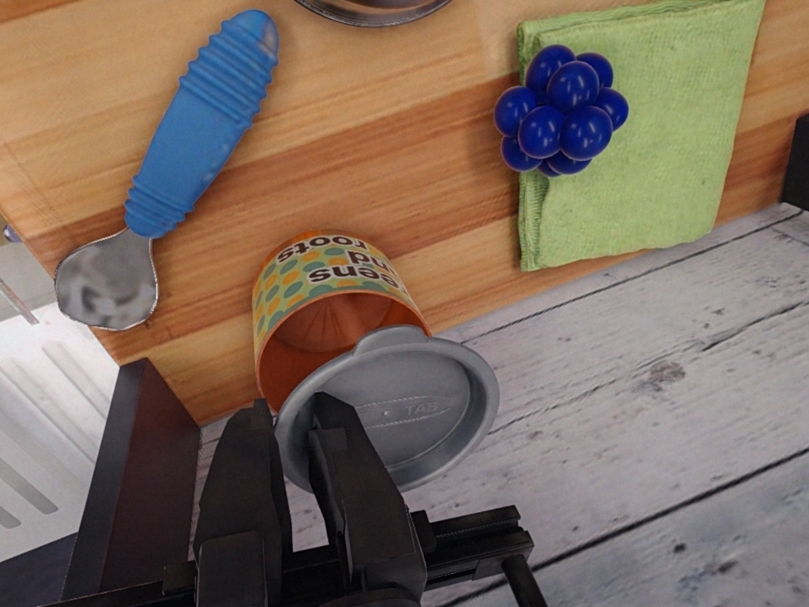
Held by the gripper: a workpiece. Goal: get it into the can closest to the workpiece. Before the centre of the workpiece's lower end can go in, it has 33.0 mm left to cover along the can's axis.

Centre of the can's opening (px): (348, 367)
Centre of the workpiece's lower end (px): (386, 412)
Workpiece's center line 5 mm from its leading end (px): (390, 425)
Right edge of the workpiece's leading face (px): (472, 384)
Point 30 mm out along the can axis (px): (366, 428)
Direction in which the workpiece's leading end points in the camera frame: [-0.27, -0.58, 0.77]
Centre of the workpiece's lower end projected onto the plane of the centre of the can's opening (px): (364, 346)
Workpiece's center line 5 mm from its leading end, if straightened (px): (390, 424)

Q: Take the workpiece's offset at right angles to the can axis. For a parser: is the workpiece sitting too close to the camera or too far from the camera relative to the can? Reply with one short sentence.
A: It is too close to the camera.

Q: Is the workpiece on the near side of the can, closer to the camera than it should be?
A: Yes

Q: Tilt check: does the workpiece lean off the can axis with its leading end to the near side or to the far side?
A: Near side

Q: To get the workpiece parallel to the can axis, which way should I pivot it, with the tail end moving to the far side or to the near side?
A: Near side
